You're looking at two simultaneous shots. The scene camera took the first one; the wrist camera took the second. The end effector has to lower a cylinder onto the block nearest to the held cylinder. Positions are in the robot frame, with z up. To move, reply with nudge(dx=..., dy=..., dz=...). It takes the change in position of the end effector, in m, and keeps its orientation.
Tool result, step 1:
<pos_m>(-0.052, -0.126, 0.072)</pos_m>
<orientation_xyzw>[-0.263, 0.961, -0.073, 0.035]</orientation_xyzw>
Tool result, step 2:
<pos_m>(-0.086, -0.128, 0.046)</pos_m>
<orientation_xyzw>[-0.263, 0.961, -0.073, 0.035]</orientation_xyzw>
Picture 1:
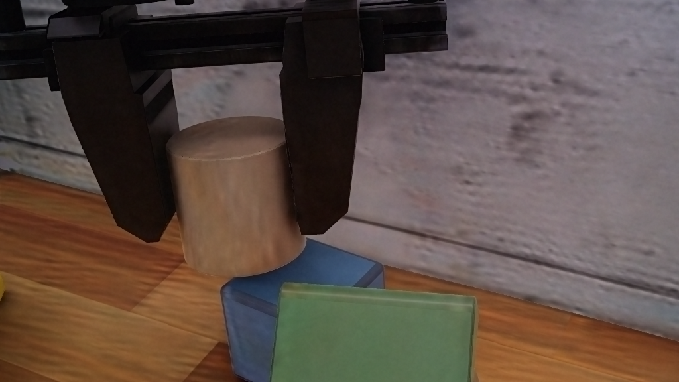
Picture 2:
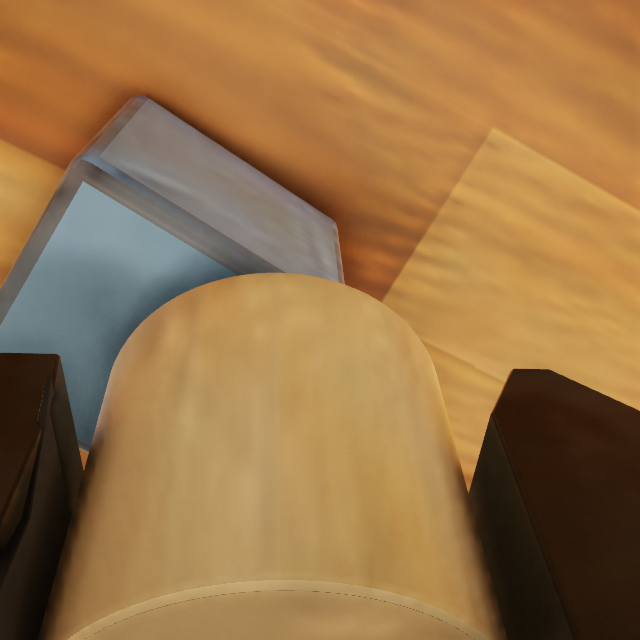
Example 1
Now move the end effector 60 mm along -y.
nudge(dx=0.000, dy=-0.060, dz=0.000)
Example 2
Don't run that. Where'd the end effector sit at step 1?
(-0.052, -0.126, 0.072)
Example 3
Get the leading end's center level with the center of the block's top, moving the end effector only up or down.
nudge(dx=0.000, dy=0.000, dz=-0.008)
